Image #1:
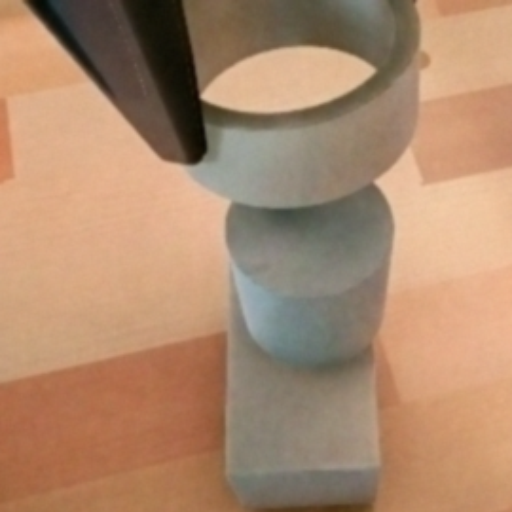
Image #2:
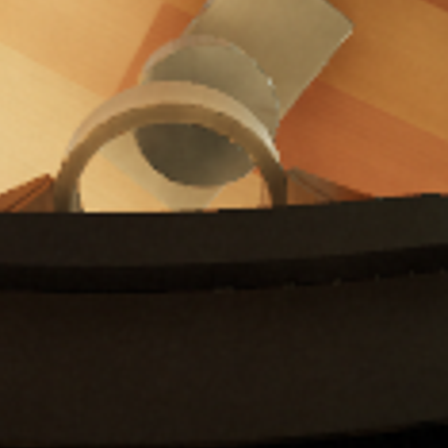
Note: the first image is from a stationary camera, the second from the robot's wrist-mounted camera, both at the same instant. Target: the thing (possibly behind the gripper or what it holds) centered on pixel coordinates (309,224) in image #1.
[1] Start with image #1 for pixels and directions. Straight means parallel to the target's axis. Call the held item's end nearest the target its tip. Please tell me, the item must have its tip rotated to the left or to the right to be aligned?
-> To the left.

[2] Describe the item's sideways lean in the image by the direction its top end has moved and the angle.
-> Left, 4°

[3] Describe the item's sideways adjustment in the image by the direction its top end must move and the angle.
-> Right, 4°

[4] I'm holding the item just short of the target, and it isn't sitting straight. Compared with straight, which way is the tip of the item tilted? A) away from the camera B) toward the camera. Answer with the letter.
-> B

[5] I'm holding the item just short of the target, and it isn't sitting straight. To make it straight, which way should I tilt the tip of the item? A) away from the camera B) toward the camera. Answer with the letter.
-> A

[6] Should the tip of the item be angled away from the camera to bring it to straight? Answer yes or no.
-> yes

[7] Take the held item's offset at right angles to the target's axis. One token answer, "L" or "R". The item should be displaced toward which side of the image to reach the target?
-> R

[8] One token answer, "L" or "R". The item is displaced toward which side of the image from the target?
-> L

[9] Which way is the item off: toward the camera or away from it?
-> Away from the camera, 13.0 mm.

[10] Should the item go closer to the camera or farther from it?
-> Closer
